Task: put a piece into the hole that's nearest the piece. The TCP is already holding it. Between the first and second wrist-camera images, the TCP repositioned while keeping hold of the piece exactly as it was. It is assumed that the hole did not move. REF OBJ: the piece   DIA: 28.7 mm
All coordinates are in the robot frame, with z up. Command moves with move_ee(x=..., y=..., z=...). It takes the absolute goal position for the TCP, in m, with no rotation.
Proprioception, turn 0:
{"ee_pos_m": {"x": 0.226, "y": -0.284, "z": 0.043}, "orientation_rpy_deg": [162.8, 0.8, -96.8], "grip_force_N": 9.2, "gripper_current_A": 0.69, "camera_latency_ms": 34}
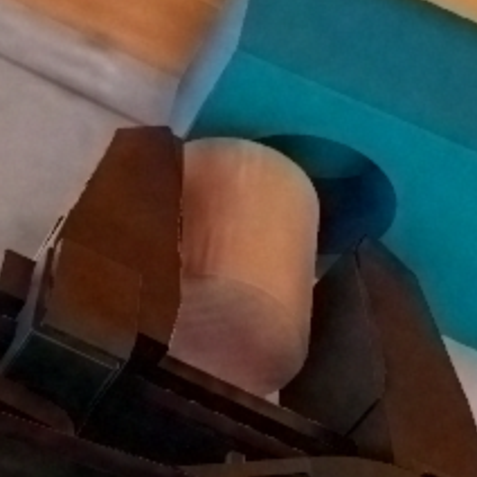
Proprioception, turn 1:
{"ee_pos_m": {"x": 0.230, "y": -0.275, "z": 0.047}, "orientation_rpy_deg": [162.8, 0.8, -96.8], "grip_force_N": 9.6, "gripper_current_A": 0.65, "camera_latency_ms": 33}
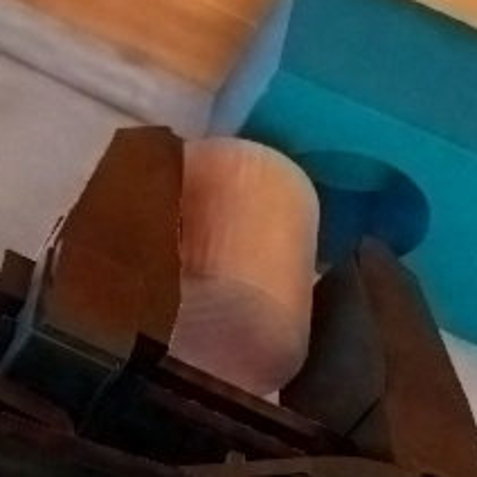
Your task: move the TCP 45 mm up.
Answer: move_ee(x=0.230, y=-0.275, z=0.092)
